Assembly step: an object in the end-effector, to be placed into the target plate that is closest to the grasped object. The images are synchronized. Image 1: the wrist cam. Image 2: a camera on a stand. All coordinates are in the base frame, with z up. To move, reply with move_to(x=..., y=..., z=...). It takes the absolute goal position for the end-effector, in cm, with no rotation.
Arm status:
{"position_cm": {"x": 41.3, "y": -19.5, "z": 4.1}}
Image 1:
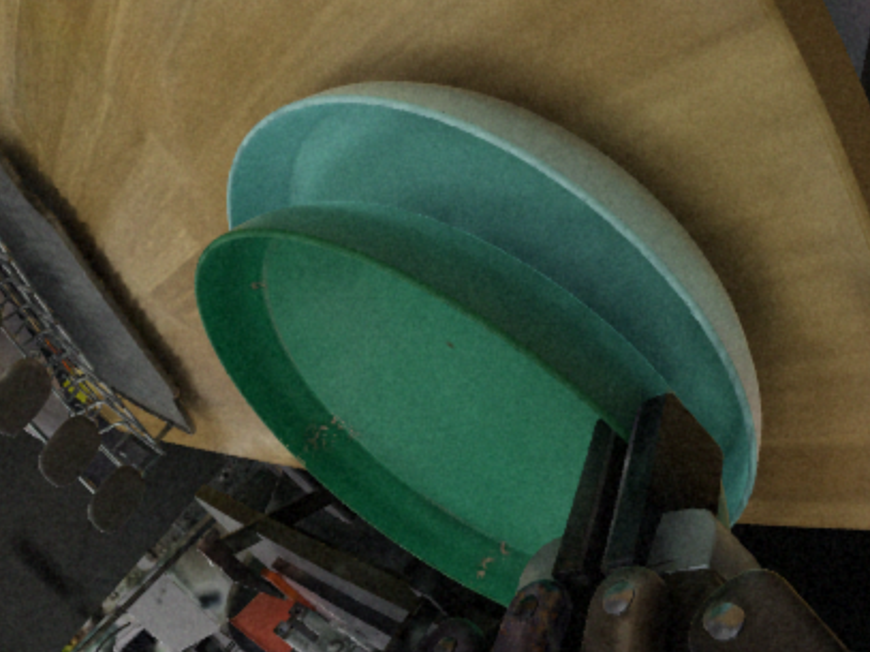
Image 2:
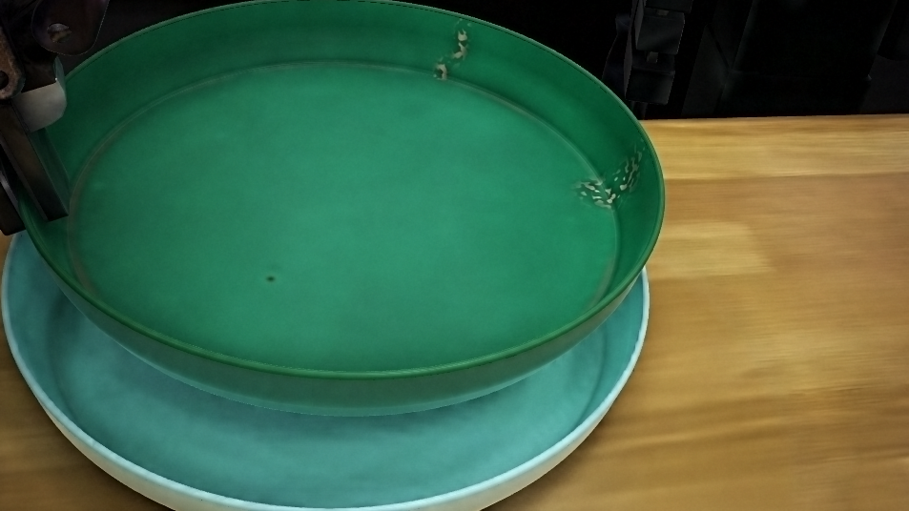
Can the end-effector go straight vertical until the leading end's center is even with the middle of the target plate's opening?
move_to(x=41.3, y=-19.5, z=3.9)

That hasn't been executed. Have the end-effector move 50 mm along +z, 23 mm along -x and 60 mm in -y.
move_to(x=39.0, y=-25.5, z=9.1)
